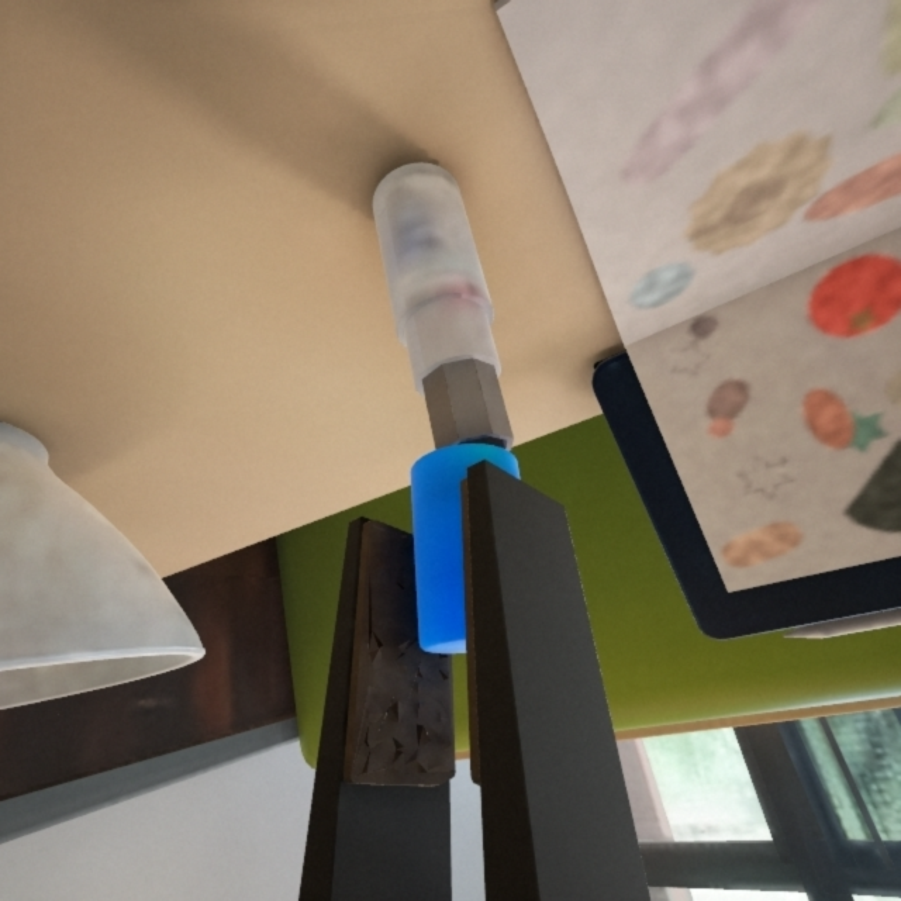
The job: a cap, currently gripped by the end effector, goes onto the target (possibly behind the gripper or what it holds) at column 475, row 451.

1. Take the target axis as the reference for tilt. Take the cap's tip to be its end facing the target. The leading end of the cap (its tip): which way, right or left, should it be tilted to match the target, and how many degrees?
Left, 6°
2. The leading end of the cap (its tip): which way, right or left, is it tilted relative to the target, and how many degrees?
Right, 6°
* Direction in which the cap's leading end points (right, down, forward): [-0.08, -0.88, 0.47]
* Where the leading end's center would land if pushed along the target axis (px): [460, 452]
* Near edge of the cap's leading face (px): [457, 443]
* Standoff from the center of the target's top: 4.2 mm
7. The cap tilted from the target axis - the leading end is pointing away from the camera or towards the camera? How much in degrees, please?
Away, 7 degrees
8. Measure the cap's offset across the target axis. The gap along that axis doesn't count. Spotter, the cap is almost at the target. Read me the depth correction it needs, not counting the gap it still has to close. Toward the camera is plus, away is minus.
-1.8 mm
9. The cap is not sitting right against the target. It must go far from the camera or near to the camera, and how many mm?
Far from the camera, by 1.8 mm.
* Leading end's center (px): [463, 469]
